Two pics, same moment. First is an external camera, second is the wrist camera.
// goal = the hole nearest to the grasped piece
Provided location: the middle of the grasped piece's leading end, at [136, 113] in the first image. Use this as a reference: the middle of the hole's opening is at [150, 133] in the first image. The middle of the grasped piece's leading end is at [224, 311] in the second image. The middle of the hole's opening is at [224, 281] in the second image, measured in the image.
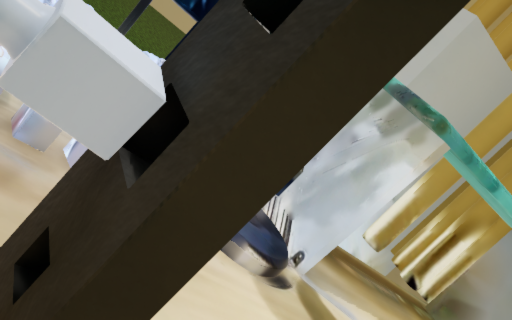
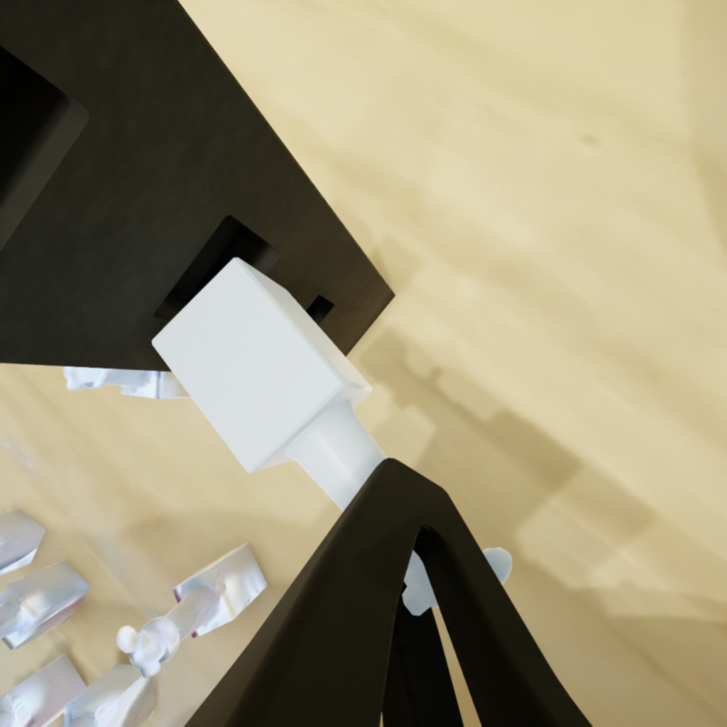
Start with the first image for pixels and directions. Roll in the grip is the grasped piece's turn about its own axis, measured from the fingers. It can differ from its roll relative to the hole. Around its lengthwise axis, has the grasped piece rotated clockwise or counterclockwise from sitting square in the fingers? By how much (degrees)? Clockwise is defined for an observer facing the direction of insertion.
clockwise, 22°
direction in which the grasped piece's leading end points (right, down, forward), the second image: [-0.65, -0.73, 0.23]
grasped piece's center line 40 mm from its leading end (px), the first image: [9, 14]
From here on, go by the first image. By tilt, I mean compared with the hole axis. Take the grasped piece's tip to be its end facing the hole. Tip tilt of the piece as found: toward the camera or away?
As found, the tip is tilted 6° toward the camera.
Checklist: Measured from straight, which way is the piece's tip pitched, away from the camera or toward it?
The tip is pitched 6° toward the camera.
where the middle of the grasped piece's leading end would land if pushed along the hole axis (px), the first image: [149, 122]
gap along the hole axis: 5 mm
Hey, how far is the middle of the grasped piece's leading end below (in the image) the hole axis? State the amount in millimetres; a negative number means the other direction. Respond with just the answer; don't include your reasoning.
-2
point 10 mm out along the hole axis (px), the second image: [256, 309]
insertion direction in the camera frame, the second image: [-0.74, -0.64, 0.21]
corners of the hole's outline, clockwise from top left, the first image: [171, 81], [190, 122], [127, 190], [116, 142]
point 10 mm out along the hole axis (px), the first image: [121, 114]
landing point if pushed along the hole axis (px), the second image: [209, 298]
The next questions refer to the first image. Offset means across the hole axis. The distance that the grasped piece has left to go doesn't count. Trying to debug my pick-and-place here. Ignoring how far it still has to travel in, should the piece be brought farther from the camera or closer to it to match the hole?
Closer
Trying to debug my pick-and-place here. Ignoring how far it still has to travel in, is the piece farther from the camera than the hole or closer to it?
Farther
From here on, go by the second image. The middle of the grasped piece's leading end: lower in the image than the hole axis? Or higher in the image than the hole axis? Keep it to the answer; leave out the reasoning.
lower
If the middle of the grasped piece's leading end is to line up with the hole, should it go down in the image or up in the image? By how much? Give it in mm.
up, 5 mm
